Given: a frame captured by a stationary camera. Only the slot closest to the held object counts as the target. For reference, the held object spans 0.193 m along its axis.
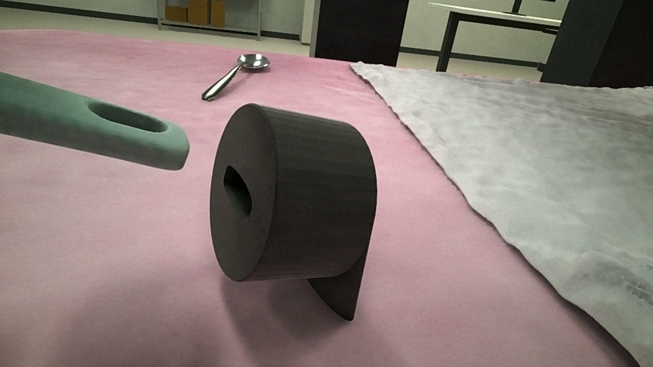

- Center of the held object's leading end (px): (184, 147)
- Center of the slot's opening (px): (236, 191)
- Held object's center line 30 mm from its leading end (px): (43, 110)
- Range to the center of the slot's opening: 11.1 cm
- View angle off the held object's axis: 73 degrees
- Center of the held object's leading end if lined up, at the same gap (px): (181, 187)
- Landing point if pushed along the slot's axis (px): (238, 154)
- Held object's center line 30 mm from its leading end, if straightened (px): (40, 129)
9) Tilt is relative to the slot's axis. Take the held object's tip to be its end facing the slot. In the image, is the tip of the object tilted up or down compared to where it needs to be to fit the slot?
down
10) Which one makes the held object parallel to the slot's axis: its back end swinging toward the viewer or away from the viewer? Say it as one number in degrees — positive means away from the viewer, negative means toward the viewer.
4
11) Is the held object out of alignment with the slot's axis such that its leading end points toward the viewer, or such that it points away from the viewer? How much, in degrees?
Away, 4 degrees
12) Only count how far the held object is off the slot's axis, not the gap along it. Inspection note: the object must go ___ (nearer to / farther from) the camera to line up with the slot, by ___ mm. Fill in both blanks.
Nearer to, 1.3 mm
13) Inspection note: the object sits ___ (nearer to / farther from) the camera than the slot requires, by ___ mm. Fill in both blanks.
Farther from, 1.3 mm
